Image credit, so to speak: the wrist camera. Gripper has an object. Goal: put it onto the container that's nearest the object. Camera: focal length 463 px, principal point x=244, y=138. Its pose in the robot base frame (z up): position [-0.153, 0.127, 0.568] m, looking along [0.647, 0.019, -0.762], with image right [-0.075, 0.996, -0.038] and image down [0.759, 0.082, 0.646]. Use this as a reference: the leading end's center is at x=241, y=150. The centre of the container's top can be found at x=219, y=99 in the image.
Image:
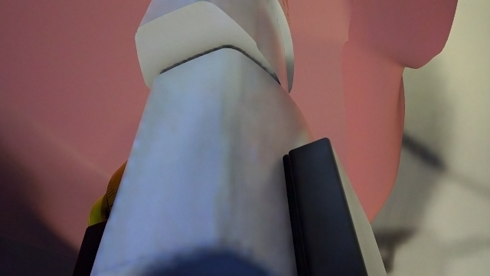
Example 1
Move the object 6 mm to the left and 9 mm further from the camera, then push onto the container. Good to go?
Not yet. That move goes the wrong way. Swing the object's tail end 2° to the left and 3° further from the camera, pivoting on its leading end. Shift the object 6 mm to the left and 9 mm nearer to the camera. Then push it straight on.

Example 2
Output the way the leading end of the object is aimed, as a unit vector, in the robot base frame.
[0.05, -0.04, -1.00]

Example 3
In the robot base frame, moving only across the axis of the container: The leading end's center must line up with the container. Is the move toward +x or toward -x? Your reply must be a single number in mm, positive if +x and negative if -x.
-9

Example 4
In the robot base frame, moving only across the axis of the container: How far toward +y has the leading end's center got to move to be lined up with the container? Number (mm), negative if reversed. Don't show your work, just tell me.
-5

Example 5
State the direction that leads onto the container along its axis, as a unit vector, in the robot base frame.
[0.00, 0.00, -1.00]
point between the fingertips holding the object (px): x=231, y=221
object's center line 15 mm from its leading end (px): x=241, y=202
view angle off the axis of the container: 36°
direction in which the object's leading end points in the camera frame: [0.00, -0.61, 0.79]
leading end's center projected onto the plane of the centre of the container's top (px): x=242, y=136
